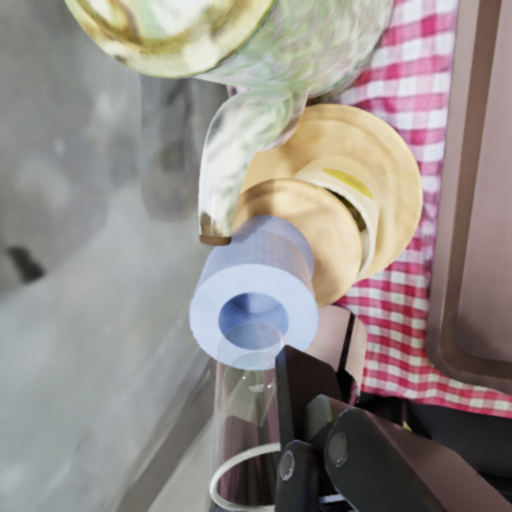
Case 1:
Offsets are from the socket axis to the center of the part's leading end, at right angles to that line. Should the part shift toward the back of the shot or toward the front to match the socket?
Toward the back

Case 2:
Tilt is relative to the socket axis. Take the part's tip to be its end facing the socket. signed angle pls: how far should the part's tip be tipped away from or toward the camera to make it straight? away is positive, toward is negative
+5°

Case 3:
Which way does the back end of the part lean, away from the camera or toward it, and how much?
Away from the camera, 5 degrees.

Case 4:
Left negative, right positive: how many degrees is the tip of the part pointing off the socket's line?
-10°

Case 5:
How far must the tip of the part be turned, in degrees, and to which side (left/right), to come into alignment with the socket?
10 degrees, right
